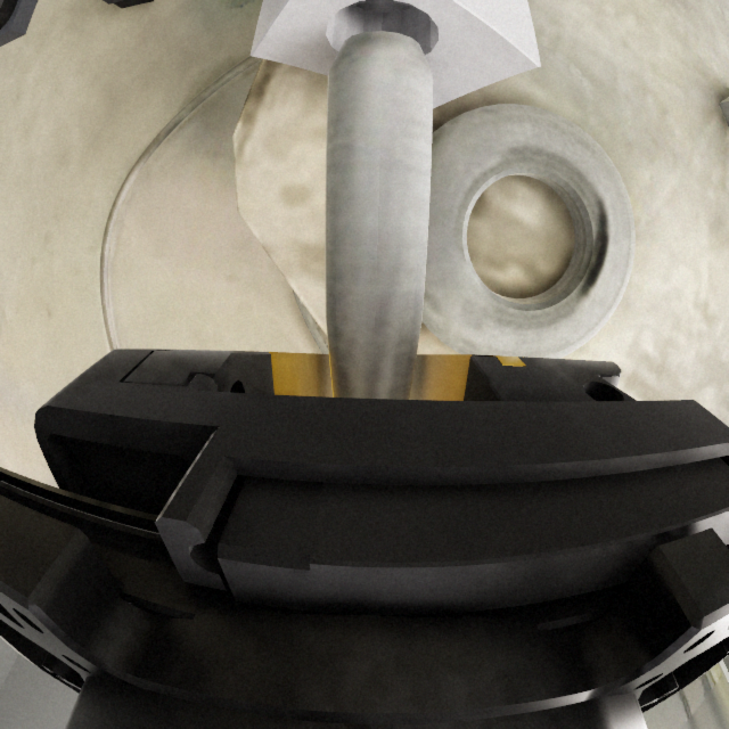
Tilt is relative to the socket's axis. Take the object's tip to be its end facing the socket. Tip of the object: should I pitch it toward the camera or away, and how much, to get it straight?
Away, 15°

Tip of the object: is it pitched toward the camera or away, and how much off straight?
Toward, 15°
